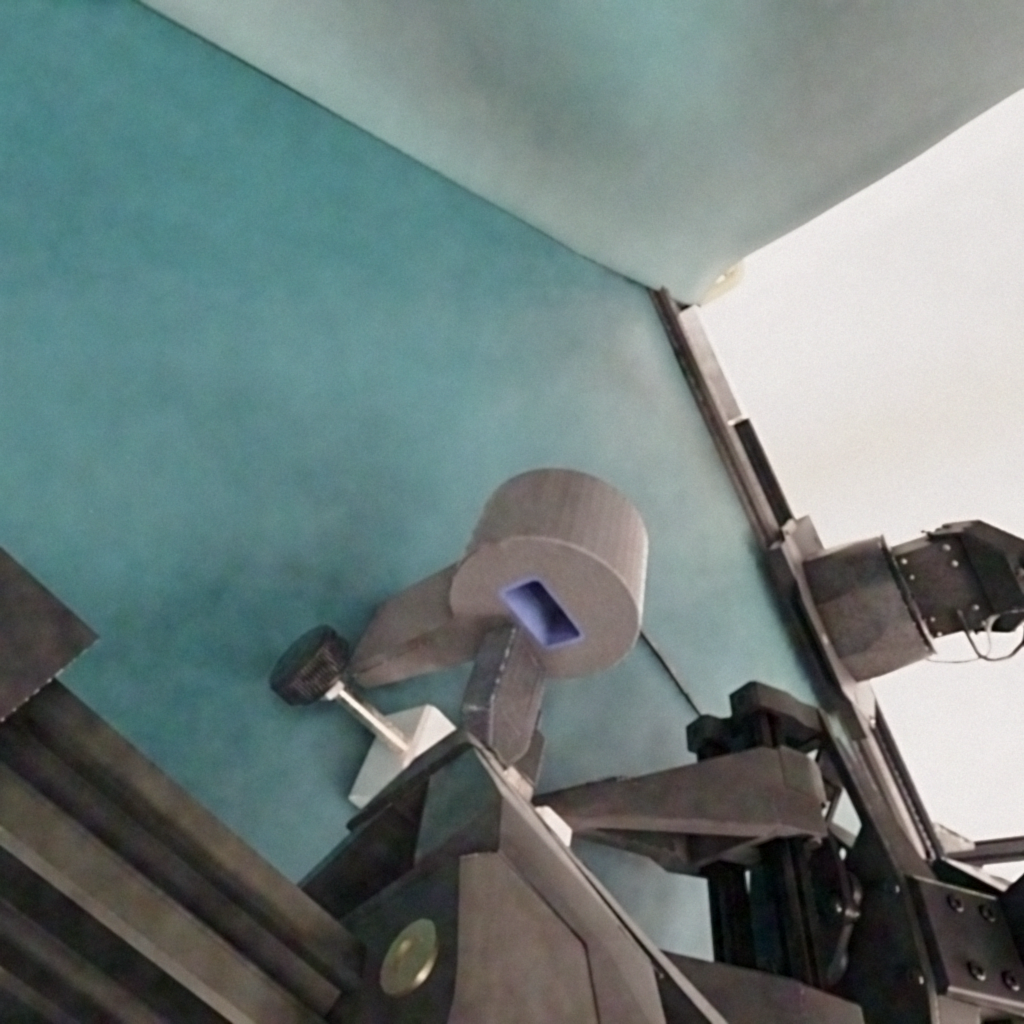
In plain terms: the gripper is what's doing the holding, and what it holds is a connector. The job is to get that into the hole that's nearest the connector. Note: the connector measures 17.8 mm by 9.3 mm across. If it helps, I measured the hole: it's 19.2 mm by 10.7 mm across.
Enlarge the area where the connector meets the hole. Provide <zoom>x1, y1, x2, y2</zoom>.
<zoom>340, 500, 640, 800</zoom>
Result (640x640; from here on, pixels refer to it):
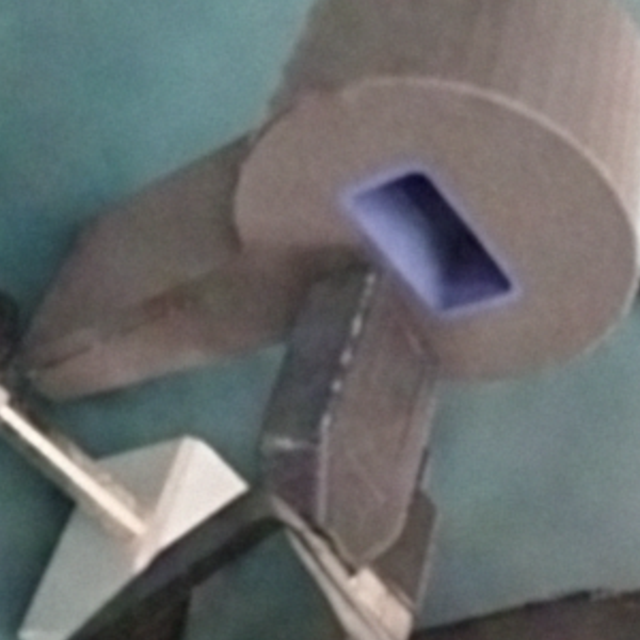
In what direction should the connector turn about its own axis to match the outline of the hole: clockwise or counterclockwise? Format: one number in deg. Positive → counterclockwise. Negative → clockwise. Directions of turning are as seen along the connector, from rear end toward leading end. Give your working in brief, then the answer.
Across its leading end, its midline runs from x=343, y=323 to x=416, y=311
Matched to the hole, that would run from x=346, y=328 to x=413, y=307
So it's rolled about 9° clockwise
Answer: 9
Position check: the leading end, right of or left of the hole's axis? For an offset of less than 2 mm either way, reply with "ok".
left
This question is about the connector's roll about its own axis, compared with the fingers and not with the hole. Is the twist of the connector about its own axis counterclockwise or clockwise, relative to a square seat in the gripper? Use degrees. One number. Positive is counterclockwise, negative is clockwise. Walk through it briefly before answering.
Across its leading end, its midline runs from x=343, y=323 to x=416, y=311
Square in the fingers, that would run from x=349, y=330 to x=410, y=304
So it's rolled about 16° clockwise
Answer: -16
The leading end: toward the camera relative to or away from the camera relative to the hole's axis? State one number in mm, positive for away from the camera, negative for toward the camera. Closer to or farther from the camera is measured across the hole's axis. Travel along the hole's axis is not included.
11.0
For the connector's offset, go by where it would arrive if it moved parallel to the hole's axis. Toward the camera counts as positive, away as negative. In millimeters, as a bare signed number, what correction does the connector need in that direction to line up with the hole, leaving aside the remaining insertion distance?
11.0
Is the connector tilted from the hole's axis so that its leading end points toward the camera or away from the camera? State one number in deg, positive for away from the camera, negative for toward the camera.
0
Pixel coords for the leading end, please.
x=379, y=317
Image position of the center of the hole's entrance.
x=430, y=245
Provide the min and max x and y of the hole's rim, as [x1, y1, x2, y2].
[340, 167, 519, 315]
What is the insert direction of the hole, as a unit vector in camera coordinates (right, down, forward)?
[0.22, -0.58, 0.79]
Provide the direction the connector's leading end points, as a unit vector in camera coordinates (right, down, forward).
[0.23, -0.57, 0.78]
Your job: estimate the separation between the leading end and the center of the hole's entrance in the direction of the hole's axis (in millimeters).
2.2
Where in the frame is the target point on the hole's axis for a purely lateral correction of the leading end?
x=426, y=259
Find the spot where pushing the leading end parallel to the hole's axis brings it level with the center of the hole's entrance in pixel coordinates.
x=383, y=303
